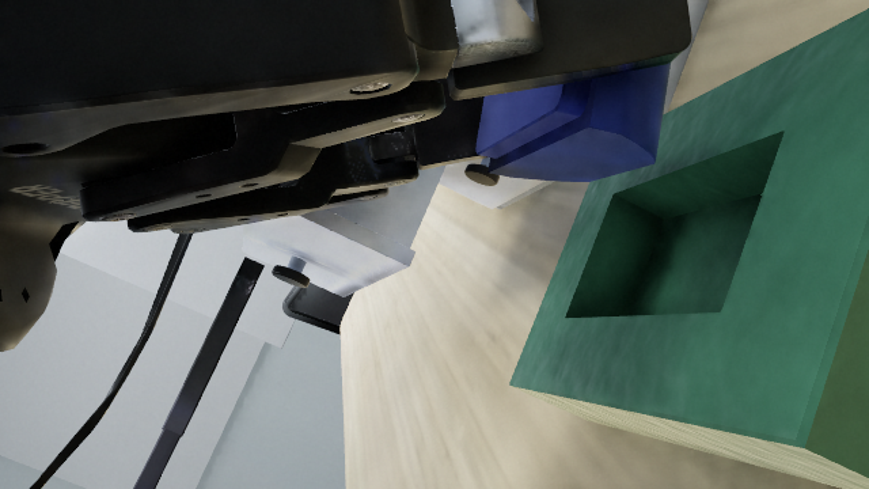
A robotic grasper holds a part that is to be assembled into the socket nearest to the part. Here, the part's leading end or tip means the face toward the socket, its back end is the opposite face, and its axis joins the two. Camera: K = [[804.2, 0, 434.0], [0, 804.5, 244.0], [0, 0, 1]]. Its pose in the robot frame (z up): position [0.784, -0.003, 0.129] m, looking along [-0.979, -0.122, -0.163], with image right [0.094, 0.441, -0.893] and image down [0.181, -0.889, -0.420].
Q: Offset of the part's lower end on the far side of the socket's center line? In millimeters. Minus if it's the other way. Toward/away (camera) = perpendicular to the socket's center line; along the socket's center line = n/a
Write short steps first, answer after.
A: Leading end at [631, 97], socket at [655, 240]
Gap along the axis ≈ 14.9 mm
Pushed straight in, it lands at [691, 129]
Its miss has a component of 23.6 px further from the camera
Scale that way ≈ 1.9 px/mm
Offset = 23.6 / 1.9 = 12.4 mm
=> 12.4
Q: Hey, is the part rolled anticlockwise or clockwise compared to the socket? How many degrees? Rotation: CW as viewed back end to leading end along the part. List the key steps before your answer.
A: Across its leading end, its midline runs from [619, 173] to [643, 22]
Matched to the socket, that would run from [621, 172] to [640, 24]
So it's rolled about 5° clockwise
=> Clockwise, 5°
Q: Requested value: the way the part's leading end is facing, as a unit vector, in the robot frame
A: [-0.06, 0.24, -0.97]
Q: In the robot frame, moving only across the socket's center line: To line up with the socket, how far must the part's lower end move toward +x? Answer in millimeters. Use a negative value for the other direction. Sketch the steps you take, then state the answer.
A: Move toward the bottom of the picture ≈ 23.2 mm, along [-0.08, -1.00, 0.00]
Move further from the camera ≈ -12.4 mm, along [-1.00, 0.08, 0.00]
x: 23.2 × -0.08 + -12.4 × -1.0 = 10.5 mm
=> 10.5
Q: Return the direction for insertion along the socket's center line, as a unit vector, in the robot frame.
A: [0.00, 0.00, -1.00]
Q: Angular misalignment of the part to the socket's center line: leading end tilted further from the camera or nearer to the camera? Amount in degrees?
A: Further, 5°
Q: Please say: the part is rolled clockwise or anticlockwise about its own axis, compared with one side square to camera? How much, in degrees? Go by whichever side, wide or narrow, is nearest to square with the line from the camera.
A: Anticlockwise, 17°
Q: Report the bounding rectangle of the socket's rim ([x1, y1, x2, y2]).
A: [564, 129, 785, 318]
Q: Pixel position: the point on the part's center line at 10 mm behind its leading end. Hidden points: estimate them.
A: [586, 87]
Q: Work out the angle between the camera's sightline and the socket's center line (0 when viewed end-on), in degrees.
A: 67°
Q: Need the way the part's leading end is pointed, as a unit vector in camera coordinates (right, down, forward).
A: [0.97, 0.18, 0.19]
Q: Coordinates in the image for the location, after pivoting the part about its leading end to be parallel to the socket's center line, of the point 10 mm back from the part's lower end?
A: [589, 75]
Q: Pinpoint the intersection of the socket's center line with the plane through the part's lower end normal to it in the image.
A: [591, 208]
